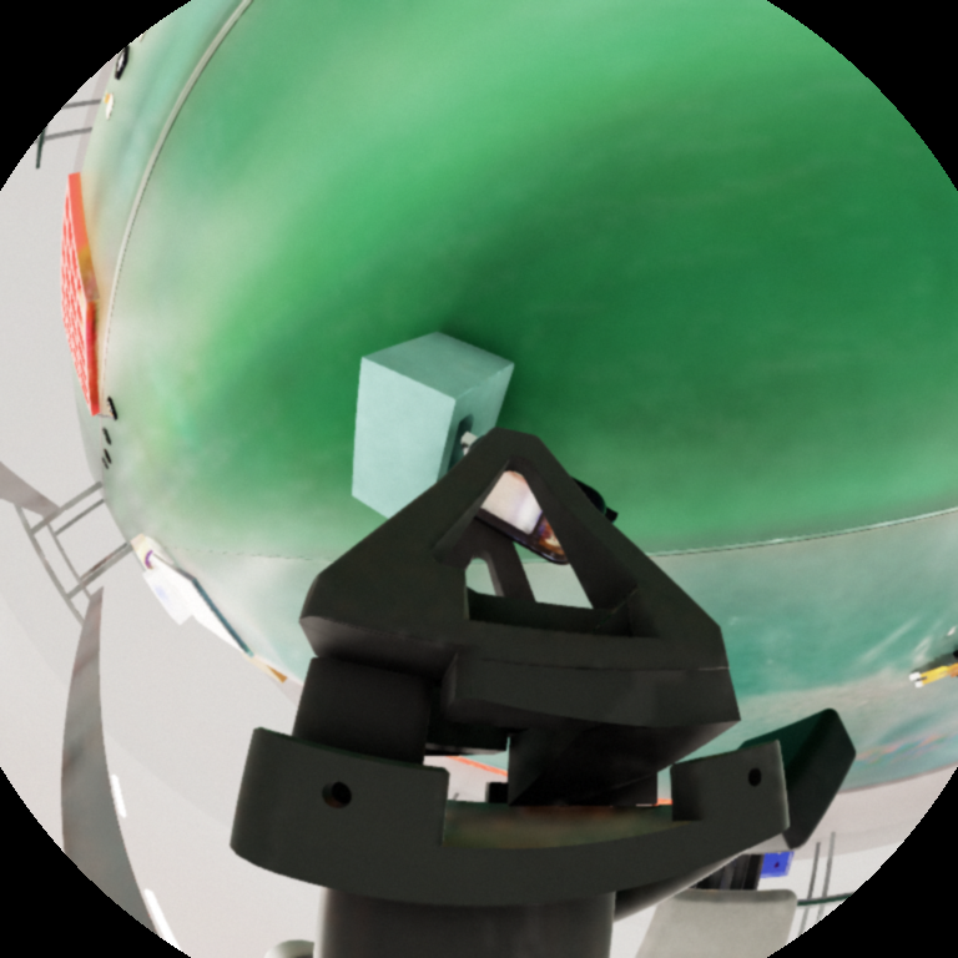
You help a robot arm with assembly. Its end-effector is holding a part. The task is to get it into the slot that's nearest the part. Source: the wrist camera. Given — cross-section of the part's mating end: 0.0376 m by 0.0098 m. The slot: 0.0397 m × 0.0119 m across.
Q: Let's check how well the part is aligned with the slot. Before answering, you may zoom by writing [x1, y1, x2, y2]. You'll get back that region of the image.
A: [370, 360, 550, 540]
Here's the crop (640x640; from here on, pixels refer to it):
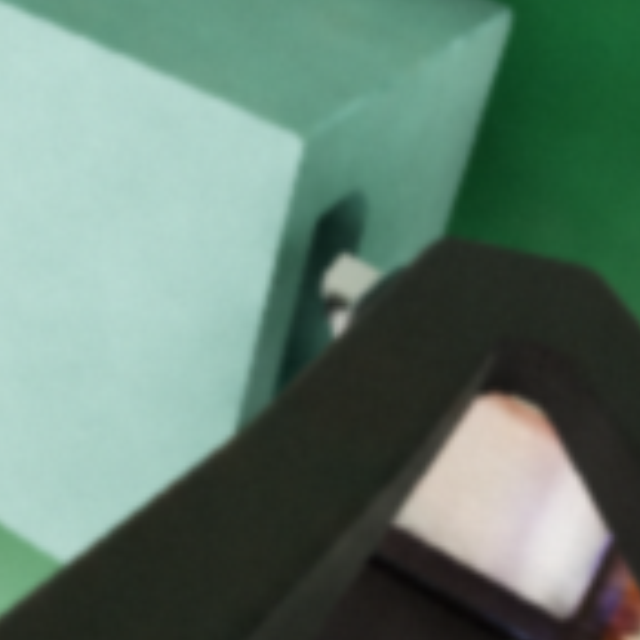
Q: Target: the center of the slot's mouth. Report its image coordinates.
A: (304, 364)
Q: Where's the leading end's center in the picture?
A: (314, 370)
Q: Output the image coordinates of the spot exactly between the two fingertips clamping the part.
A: (455, 428)
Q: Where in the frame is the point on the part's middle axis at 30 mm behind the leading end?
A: (597, 526)
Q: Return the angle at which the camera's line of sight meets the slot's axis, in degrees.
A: 73°
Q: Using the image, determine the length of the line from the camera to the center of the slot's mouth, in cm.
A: 13.4 cm
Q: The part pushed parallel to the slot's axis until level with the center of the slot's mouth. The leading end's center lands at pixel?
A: (290, 357)
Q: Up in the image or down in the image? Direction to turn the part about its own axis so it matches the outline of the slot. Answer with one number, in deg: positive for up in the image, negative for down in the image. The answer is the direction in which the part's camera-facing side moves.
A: 15
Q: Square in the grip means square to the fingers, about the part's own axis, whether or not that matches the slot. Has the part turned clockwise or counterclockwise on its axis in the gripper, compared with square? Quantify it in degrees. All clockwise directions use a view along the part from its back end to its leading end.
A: counterclockwise, 9°
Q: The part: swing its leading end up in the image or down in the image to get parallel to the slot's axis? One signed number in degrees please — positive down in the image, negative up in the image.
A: 1
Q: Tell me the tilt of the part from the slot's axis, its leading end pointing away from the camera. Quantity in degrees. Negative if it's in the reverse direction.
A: 0
